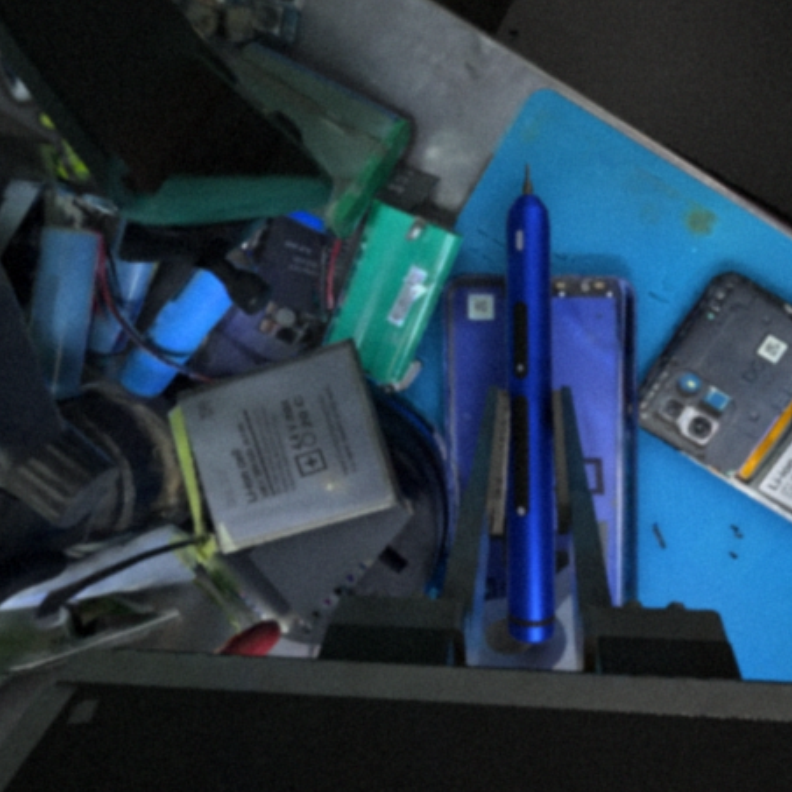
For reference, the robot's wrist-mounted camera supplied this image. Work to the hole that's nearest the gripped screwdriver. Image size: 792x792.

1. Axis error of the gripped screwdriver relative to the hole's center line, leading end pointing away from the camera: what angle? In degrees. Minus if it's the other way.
-12.7

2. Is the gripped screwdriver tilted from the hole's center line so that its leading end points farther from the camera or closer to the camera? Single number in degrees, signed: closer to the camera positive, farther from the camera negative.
12.7

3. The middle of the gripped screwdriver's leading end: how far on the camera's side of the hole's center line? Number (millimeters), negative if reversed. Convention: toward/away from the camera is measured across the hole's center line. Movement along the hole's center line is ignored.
4

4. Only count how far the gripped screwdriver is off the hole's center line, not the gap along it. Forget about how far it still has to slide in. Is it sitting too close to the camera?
Yes

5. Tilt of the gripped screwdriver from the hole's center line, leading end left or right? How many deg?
0.7° left

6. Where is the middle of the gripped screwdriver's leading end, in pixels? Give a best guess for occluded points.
(531, 634)

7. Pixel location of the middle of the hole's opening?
(509, 635)

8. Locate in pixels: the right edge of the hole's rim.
(534, 636)

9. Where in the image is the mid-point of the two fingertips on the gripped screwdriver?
(529, 402)

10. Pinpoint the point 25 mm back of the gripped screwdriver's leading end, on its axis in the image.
(530, 556)

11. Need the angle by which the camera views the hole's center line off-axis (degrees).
51.5

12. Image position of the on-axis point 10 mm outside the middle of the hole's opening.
(508, 608)

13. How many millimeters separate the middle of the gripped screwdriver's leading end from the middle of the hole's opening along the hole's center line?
4 mm

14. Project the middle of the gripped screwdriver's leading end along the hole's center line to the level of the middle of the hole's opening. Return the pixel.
(531, 645)

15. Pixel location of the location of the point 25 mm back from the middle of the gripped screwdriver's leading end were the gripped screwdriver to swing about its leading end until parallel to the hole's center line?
(530, 564)
